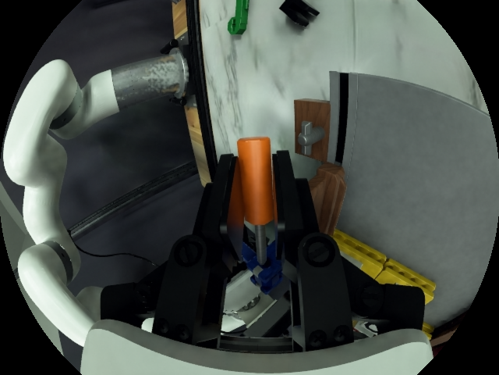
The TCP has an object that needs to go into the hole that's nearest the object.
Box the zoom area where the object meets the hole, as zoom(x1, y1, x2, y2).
zoom(210, 210, 310, 310)
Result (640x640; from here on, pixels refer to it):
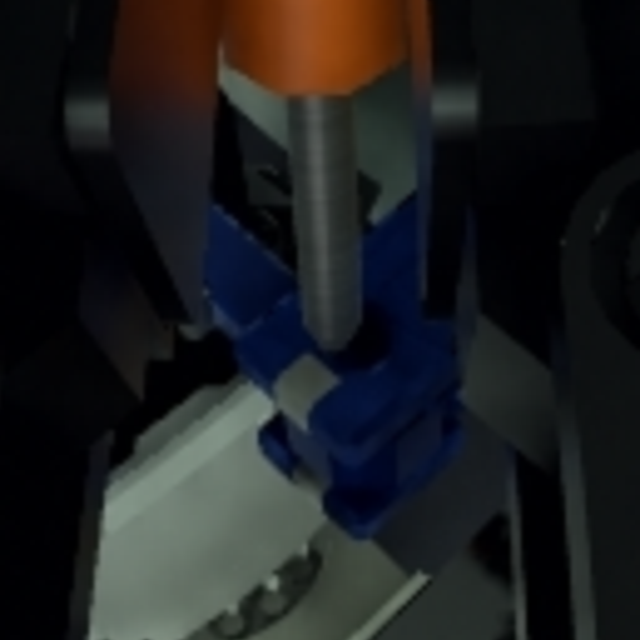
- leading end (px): (334, 343)
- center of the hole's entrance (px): (358, 336)
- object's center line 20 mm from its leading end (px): (325, 194)
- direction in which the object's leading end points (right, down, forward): [0.08, 0.93, 0.35]
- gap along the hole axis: 2.1 mm
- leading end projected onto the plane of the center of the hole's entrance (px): (335, 353)
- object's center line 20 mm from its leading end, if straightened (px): (322, 232)
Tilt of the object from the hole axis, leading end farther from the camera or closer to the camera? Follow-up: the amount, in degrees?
14 degrees closer
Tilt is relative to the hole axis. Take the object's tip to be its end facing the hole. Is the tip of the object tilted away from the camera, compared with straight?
No
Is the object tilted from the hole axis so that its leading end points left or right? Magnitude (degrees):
1 degree left
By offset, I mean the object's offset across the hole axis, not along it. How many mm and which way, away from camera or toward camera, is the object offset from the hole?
1.8 mm toward the camera.
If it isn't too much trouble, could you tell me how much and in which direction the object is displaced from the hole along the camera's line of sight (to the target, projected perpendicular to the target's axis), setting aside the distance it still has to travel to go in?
1.8 mm toward the camera
